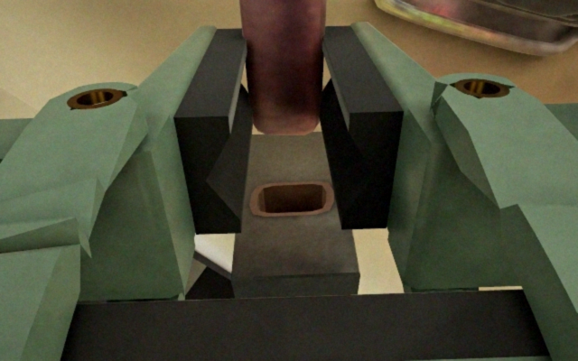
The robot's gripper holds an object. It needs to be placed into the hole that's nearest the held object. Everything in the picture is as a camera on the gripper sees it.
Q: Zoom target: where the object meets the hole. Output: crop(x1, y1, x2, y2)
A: crop(130, 0, 480, 350)
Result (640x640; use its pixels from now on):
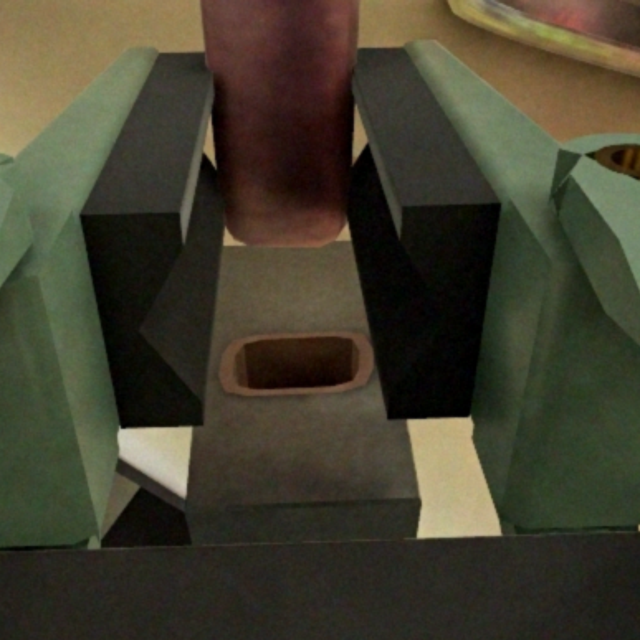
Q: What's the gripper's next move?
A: Move the object 0.003 m towards the camera. Then guide it straight in.
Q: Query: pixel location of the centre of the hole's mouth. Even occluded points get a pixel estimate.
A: (296, 362)
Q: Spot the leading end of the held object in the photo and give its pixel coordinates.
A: (289, 237)
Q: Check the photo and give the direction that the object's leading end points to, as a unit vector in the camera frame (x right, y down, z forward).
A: [0.02, 0.72, 0.70]
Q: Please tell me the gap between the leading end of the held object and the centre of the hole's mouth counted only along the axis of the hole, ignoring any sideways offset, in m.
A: 0.024 m
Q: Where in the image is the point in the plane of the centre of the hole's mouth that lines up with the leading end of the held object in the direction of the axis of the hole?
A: (295, 351)
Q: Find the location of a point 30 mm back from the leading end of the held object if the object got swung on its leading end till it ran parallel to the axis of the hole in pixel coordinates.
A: (280, 37)
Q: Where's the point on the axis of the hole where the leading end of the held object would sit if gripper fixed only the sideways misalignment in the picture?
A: (291, 248)
